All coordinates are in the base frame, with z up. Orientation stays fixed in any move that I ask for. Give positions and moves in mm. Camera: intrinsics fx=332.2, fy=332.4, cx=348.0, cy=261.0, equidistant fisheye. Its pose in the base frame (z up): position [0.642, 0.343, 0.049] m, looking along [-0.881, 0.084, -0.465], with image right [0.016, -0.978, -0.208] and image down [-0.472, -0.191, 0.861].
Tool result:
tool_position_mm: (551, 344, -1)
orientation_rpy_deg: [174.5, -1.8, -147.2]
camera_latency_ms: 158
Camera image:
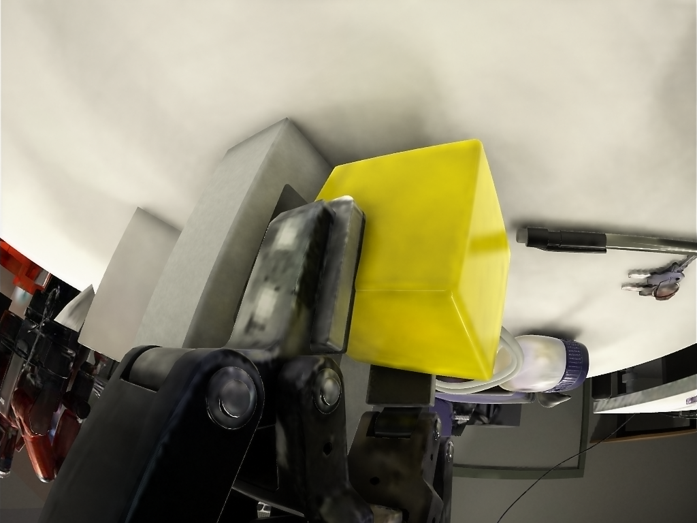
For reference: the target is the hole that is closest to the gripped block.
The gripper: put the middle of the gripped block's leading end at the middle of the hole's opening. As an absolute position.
(547, 354, 6)
